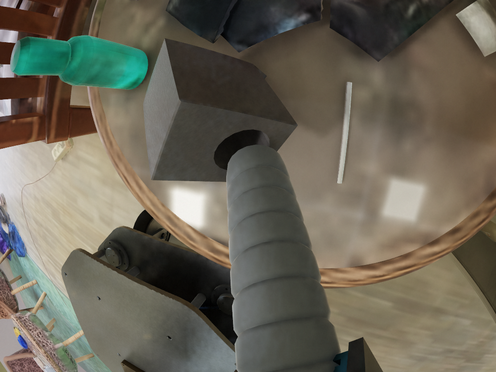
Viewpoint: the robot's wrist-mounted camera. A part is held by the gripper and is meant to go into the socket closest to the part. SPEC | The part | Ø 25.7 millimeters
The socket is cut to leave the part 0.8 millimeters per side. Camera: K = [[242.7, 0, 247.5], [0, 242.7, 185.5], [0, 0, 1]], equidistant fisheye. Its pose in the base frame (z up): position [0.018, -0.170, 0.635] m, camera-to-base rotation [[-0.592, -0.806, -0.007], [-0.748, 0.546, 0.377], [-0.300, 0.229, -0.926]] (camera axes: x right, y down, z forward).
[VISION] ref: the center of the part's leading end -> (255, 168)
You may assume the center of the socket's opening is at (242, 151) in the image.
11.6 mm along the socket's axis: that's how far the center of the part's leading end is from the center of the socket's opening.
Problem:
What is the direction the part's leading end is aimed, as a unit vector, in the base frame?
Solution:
[0.58, -0.01, -0.82]
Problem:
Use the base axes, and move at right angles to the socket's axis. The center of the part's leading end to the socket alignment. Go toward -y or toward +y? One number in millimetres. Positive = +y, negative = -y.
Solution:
+1.9
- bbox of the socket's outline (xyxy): [213, 129, 269, 170]
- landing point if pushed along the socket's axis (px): (246, 149)
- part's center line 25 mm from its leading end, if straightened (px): (278, 217)
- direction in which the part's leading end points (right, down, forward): [-0.09, -0.66, 0.75]
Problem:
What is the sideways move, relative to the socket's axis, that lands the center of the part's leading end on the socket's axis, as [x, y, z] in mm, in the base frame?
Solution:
[0.5, 1.9, 0.8]
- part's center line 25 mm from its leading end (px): (263, 210)
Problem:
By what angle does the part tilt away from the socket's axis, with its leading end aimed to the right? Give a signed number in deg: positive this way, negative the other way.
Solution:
+9
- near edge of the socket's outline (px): (233, 133)
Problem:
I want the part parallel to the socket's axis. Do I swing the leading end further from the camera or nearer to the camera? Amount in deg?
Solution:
21° nearer
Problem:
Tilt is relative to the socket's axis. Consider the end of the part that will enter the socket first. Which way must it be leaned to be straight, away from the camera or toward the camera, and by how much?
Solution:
Toward the camera, 21°
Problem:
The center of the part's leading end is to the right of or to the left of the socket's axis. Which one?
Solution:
right
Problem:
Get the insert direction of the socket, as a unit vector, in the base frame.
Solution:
[0.85, 0.00, -0.53]
